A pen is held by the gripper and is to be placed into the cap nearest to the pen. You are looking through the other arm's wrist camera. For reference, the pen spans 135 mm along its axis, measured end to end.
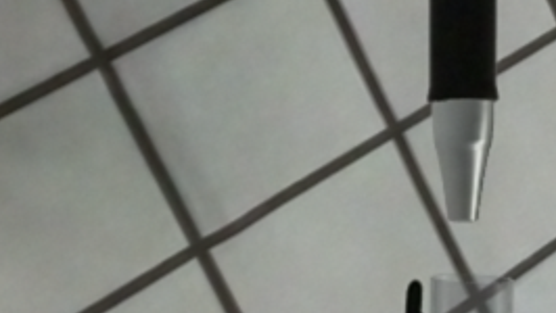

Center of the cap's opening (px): (471, 278)
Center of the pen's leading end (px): (462, 222)
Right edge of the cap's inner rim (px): (510, 280)
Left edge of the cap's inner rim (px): (432, 276)
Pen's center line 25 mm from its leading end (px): (462, 26)
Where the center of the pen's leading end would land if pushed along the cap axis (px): (462, 275)
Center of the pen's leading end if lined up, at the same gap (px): (471, 223)
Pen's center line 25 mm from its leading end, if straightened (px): (464, 25)

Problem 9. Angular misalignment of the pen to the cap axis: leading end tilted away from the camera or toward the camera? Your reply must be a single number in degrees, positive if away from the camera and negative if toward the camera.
-2

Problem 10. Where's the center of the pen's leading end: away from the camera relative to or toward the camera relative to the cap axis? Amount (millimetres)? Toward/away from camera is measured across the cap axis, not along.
Hard to tell from this view: probably between 0.0 mm and 10.0 mm away. A closer look or another angle would help.

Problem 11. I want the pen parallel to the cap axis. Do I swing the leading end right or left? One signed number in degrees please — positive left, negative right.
1

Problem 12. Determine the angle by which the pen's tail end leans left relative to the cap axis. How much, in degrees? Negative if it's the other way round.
1

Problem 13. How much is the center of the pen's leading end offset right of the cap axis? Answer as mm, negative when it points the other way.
-1.0
